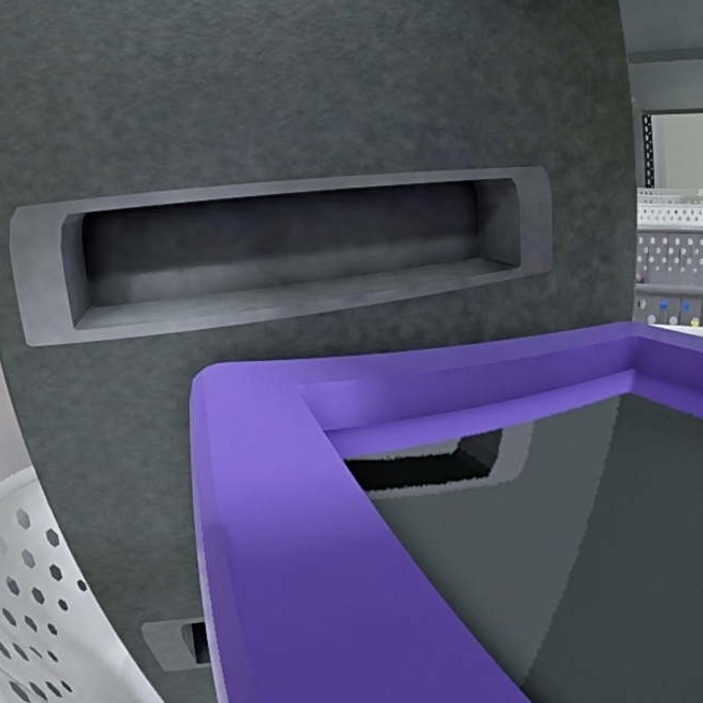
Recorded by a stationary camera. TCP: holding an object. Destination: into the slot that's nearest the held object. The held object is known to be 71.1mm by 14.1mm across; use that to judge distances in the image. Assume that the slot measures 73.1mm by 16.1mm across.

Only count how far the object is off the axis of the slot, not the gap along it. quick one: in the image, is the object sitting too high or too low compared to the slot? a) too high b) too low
b
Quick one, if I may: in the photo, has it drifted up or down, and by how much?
Down, 18.9 mm
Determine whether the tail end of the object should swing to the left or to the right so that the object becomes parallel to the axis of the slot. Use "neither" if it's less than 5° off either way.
neither
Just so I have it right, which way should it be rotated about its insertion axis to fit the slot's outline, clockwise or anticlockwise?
Anticlockwise
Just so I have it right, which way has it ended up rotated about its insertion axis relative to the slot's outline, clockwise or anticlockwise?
Clockwise
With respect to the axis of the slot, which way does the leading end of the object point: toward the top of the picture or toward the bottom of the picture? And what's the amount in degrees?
Down, 3°
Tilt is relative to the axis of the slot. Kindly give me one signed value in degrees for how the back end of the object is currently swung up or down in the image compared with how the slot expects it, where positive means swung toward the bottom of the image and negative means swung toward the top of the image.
-3°
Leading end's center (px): [461, 390]
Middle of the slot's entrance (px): [318, 246]
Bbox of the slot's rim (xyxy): [56, 177, 520, 330]
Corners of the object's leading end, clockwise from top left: [191, 358], [627, 317], [617, 392], [199, 467]
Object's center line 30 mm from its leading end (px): [630, 488]
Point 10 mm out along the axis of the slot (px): [339, 256]
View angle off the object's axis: 39°
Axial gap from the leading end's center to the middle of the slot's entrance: 14.6 mm
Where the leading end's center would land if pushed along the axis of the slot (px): [414, 356]
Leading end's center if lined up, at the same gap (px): [351, 262]
